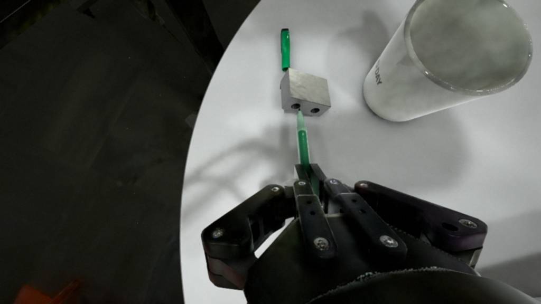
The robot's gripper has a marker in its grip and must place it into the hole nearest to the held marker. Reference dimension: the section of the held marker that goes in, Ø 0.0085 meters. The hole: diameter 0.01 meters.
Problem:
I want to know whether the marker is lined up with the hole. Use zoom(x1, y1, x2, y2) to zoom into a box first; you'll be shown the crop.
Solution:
zoom(260, 60, 360, 160)
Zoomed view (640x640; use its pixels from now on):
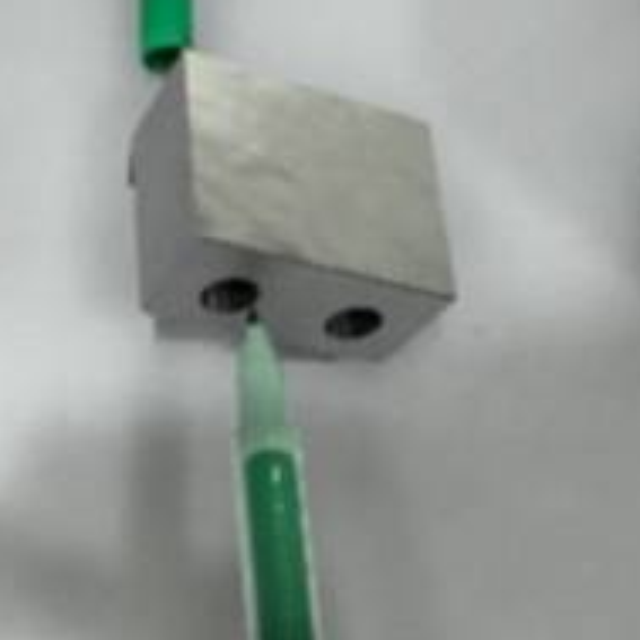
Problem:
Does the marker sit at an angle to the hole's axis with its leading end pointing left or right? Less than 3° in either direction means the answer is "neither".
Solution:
neither
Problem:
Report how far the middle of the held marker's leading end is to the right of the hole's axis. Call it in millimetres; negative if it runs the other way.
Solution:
+3
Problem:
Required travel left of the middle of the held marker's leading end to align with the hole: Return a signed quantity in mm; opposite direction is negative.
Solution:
+3
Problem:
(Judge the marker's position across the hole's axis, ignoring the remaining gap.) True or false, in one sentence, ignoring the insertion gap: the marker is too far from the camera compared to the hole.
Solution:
True, it is too far from the camera.
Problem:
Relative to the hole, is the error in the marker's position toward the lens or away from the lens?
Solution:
Away from the lens
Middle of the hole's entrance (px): (229, 296)
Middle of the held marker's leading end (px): (251, 304)
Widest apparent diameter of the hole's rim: 61 px
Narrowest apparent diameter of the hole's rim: 35 px
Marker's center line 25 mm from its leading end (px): (264, 436)
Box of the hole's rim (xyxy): [199, 277, 260, 313]
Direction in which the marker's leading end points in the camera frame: [-0.03, -0.93, 0.36]
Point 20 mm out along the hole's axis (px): (238, 402)
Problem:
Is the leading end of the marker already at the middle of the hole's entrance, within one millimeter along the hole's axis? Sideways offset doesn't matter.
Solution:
Yes
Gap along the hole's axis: 0 mm
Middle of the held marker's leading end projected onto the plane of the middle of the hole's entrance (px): (251, 303)
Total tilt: 0.5°
